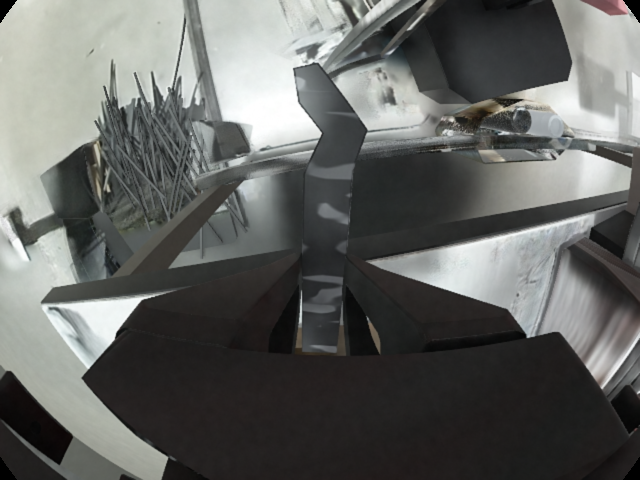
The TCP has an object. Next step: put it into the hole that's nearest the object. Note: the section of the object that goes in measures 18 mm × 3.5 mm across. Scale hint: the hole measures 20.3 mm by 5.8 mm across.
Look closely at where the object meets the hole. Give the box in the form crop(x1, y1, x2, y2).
crop(240, 260, 380, 400)
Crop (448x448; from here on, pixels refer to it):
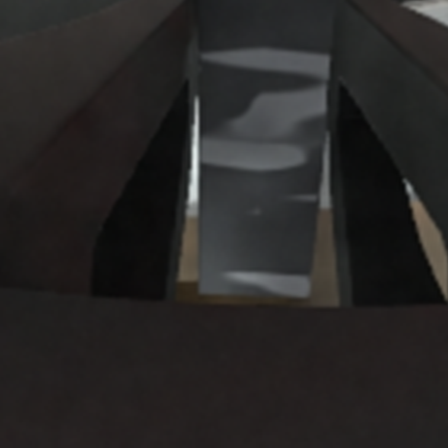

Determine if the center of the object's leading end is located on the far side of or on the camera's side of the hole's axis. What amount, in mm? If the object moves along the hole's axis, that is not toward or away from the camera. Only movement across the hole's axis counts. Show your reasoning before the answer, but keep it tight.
Leading end at (253, 289), hole at (228, 292)
Gap along the axis ≈ 0.7 mm
Pushed straight in, it lands at (254, 292)
Its miss has a component of 2.7 px towards the camera
Scale that way ≈ 4.58 px/mm
Offset = 2.7 / 4.58 = 0.6 mm
So: Camera's side, 0.6 mm

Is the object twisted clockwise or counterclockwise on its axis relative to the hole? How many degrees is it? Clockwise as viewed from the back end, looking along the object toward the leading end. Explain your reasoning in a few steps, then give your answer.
Across its leading end, its midline runs from (198, 287) to (309, 291)
Matched to the hole, that would run from (198, 289) to (309, 289)
So it's rolled about 3° clockwise
So: Clockwise, 3 deg

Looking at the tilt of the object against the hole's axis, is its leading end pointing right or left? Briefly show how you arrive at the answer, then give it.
Leading end at (253, 289)
50 mm back along its center line: (266, 37)
If it were straight, that would be at (235, 36)
The difference has a component of 31.2 px right
At about 7.86 px/mm, that's 31.2 / 7.86 = 4.0 mm
Its back end leans asin(4.0 / 50) = 5° that way, so its leading end points left
So: Left
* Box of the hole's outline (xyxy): [165, 275, 291, 307]
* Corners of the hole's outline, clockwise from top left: (167, 281), (289, 275), (291, 302), (165, 307)
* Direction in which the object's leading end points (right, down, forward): [-0.03, 0.89, 0.45]
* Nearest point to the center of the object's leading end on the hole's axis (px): (227, 289)
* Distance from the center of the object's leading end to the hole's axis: 4.2 mm
